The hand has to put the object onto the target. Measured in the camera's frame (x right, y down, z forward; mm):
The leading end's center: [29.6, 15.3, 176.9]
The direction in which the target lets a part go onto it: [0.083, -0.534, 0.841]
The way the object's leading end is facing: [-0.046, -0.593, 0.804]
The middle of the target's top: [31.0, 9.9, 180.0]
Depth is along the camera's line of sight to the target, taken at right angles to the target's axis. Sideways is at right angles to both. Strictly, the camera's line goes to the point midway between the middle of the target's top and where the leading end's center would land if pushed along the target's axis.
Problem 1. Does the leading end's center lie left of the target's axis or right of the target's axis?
Left

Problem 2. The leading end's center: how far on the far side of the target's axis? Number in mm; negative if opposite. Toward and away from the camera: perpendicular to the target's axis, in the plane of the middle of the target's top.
3

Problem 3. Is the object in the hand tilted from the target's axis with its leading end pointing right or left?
Left

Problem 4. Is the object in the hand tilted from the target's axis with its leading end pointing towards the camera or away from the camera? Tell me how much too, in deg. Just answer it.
5° towards
